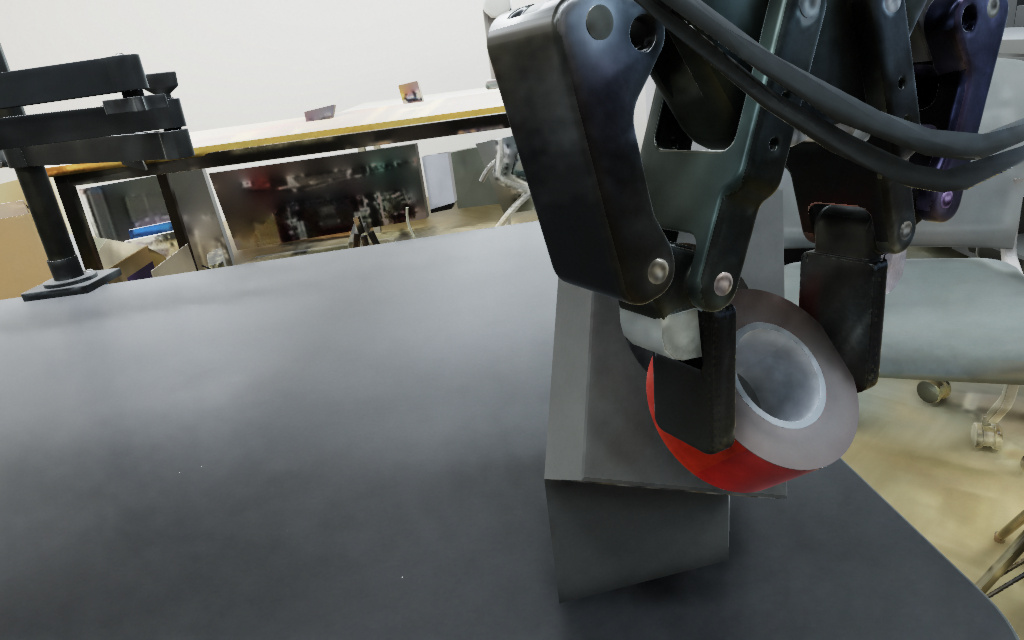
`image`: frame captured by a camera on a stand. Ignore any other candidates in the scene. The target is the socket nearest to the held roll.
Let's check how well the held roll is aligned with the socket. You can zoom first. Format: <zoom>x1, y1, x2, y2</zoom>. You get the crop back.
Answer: <zoom>350, 110, 880, 640</zoom>
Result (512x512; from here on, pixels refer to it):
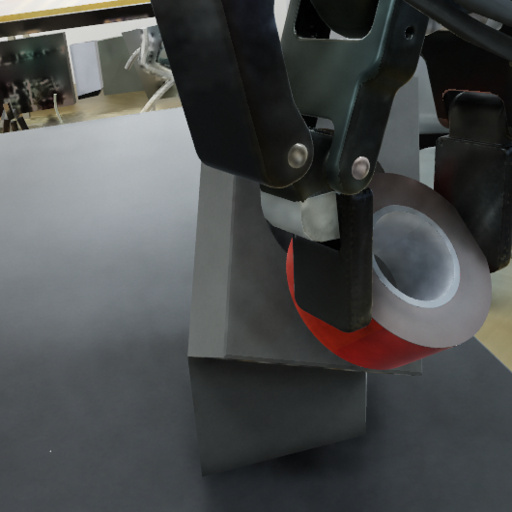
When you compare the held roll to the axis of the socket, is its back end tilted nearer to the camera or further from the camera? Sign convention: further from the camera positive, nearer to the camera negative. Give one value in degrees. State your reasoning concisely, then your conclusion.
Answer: If it were straight, the held roll would be seen about 35° from end-on
It's seen about 41° from end-on
Its back end leans 41 - 35 = 6° further from the camera, so its leading end points nearer to the camera
=> 6
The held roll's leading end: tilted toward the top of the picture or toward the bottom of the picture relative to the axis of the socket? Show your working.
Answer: Leading end at (361, 285)
20 mm back along its center line: (403, 260)
If it were straight, that would be at (403, 278)
The difference has a component of 17.5 px toward the top of the picture
At about 3.67 px/mm, that's 17.5 / 3.67 = 4.8 mm
Its back end leans asin(4.8 / 20) = 14° that way, so its leading end points toward the bottom of the picture
=> down
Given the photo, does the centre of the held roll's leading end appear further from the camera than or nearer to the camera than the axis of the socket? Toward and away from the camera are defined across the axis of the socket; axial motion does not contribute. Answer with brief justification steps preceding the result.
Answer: Leading end at (361, 285), socket at (330, 200)
Gap along the axis ≈ 24.5 mm
Pushed straight in, it lands at (318, 291)
Its miss has a component of 37.0 px nearer to the camera
Scale that way ≈ 2.5 px/mm
Offset = 37.0 / 2.5 = 14.8 mm
=> nearer
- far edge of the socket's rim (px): (390, 185)
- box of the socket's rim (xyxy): [261, 128, 394, 275]
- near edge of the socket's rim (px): (265, 215)
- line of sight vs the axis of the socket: 34 degrees
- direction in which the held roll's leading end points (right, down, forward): [-0.32, 0.45, 0.84]
